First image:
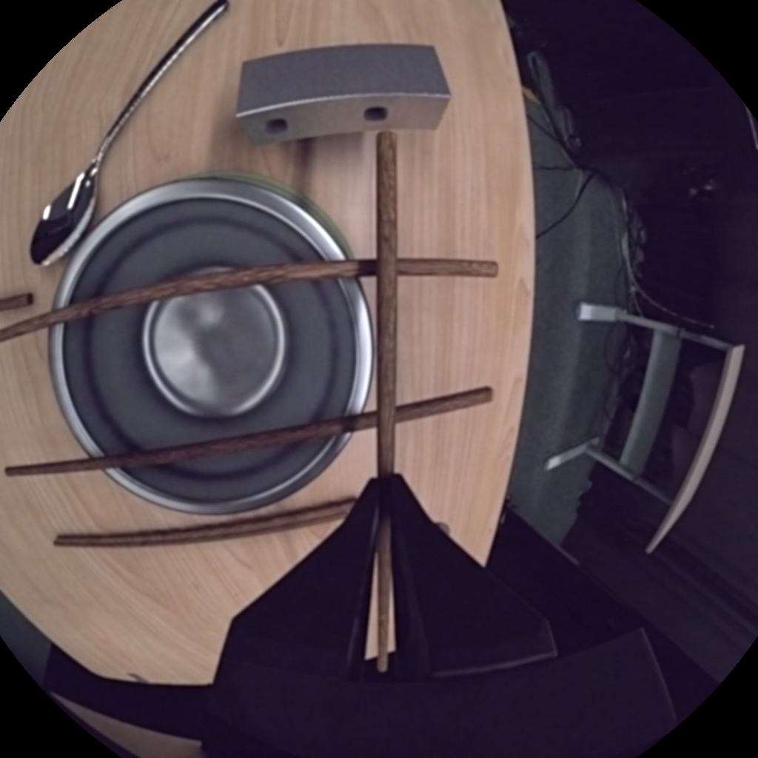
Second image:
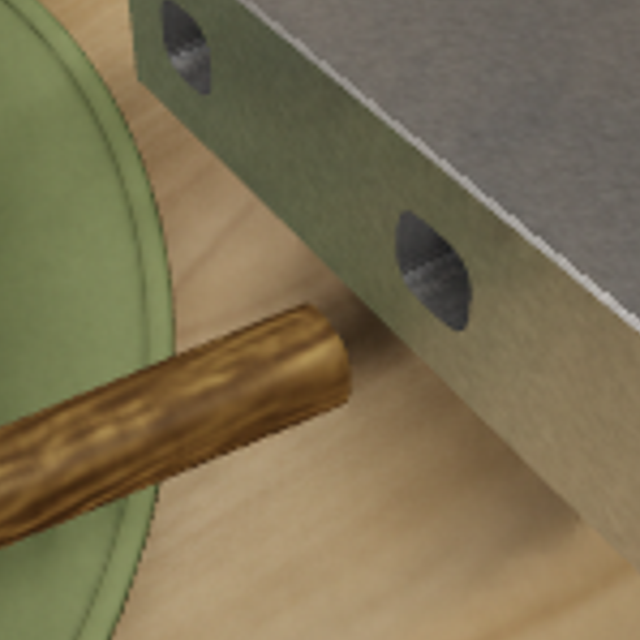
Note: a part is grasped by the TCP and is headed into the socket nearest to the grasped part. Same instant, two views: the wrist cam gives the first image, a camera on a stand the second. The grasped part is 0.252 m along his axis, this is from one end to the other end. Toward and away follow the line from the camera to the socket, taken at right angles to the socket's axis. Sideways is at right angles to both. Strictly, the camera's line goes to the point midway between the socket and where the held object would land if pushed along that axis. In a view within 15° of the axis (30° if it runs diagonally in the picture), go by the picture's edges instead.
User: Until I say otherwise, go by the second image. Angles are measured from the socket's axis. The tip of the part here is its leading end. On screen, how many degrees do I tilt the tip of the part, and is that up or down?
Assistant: 5.6°, up

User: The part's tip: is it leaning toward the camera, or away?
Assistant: toward

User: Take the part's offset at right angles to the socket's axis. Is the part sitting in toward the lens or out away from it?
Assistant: in

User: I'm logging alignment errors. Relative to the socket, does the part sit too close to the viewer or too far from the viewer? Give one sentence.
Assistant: It sits too close to the viewer.

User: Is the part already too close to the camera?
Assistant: Yes

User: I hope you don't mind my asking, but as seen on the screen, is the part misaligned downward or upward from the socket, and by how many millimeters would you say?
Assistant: Downward, 1.7 mm

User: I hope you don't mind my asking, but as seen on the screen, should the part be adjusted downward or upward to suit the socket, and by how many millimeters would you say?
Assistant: Upward, 1.7 mm

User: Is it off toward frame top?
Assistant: No
